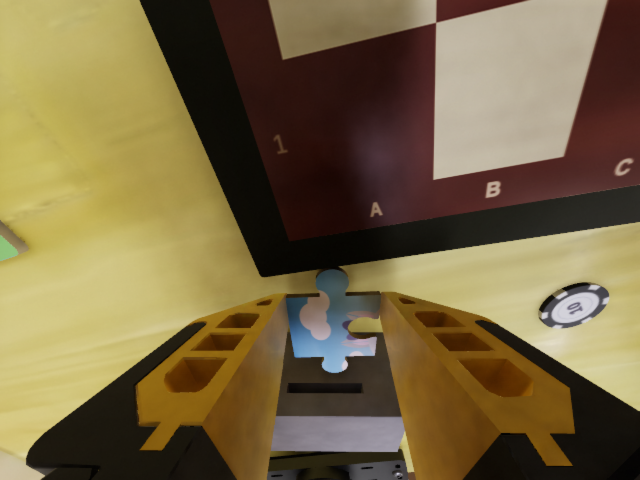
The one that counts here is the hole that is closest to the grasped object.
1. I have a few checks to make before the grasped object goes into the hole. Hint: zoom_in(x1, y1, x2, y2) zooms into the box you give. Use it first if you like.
zoom_in(230, 270, 420, 460)
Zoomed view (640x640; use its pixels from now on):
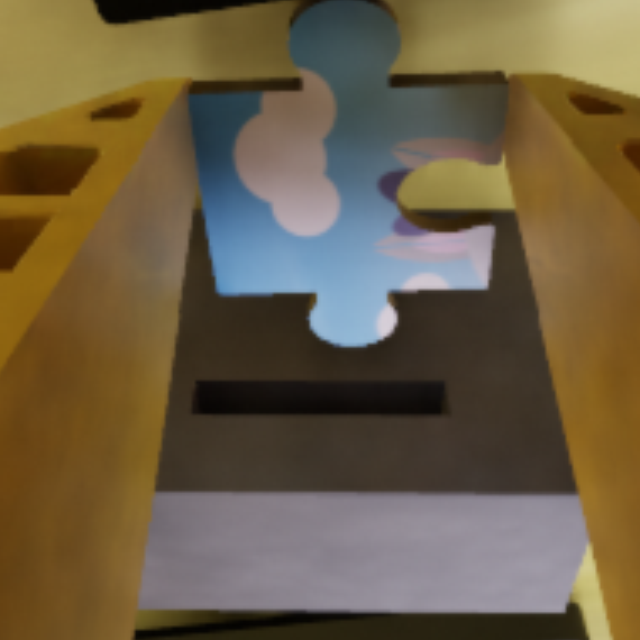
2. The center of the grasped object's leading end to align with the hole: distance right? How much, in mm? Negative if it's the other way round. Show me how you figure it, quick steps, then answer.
Leading end at (353, 338), hole at (320, 397)
Gap along the axis ≈ 16.5 mm
Pushed straight in, it lands at (351, 395)
Its miss has a component of 31.6 px right
Scale that way ≈ 5.67 px/mm
Offset = 31.6 / 5.67 = 5.6 mm
Answer: -5.6
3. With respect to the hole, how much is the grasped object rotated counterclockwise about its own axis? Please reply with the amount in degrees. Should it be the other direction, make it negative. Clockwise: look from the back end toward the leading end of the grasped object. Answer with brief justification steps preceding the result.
Across its leading end, its midline runs from (327, 339) to (379, 338)
Matched to the hole, that would run from (327, 339) to (379, 338)
So it's rolled about 0°
Answer: 0
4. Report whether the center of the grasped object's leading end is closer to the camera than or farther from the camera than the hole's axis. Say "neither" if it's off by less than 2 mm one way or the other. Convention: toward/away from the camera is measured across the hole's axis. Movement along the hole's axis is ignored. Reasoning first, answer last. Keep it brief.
Leading end at (353, 338), hole at (320, 397)
Gap along the axis ≈ 16.5 mm
Pushed straight in, it lands at (351, 395)
Its miss has a component of 4.3 px farther from the camera
Scale that way ≈ 6.11 px/mm
Offset = 4.3 / 6.11 = 0.7 mm
Answer: neither
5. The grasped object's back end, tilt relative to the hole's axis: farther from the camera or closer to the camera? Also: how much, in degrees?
Closer, 1°
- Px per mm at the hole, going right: 5.7
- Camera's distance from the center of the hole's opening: 15.3 cm
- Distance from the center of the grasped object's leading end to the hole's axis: 5.6 mm
